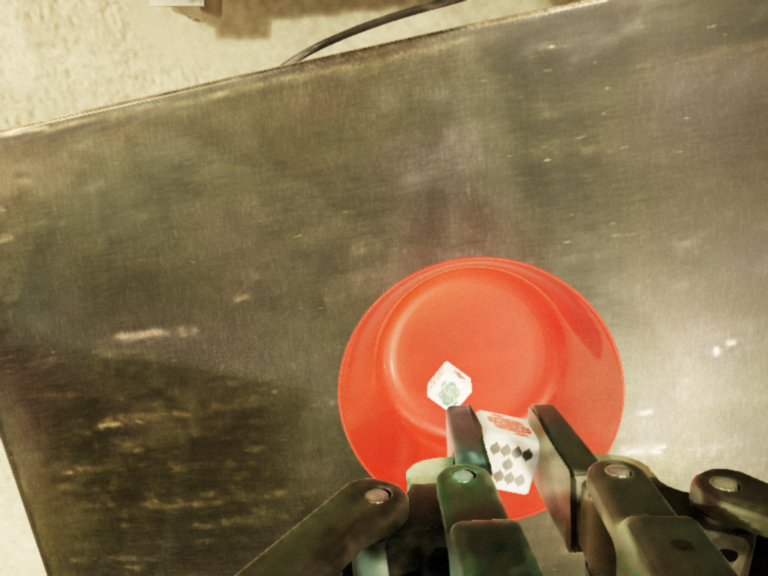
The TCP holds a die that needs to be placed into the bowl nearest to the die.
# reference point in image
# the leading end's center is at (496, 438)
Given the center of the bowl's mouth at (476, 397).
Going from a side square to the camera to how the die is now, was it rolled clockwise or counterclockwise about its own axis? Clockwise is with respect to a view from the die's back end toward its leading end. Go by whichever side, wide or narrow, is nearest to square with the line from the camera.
clockwise
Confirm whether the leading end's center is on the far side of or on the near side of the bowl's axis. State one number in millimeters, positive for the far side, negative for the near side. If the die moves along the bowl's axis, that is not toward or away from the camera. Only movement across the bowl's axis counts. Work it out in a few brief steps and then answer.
Leading end at (496, 438), bowl at (476, 397)
Gap along the axis ≈ 71.8 mm
Pushed straight in, it lands at (482, 356)
Its miss has a component of 39.4 px to the near side
Scale that way ≈ 2.28 px/mm
Offset = 39.4 / 2.28 = 17.3 mm
=> -17.3
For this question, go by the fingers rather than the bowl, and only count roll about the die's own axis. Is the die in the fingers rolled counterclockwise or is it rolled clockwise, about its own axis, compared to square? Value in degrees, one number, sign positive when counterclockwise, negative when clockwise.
-14
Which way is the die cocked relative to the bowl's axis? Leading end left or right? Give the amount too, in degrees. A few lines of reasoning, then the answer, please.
Leading end at (496, 438)
10 mm back along its center line: (502, 454)
If it were straight, that would be at (498, 455)
The difference has a component of 3.9 px right
At about 3.67 px/mm, that's 3.9 / 3.67 = 1.1 mm
Its back end leans asin(1.1 / 10) = 6° that way, so its leading end points left
=> 6° left
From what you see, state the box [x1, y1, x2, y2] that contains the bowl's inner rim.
[341, 260, 622, 521]
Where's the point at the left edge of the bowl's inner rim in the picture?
(340, 411)
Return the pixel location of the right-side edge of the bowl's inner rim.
(621, 381)
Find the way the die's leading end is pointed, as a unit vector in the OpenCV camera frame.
[0.01, -0.19, 0.98]
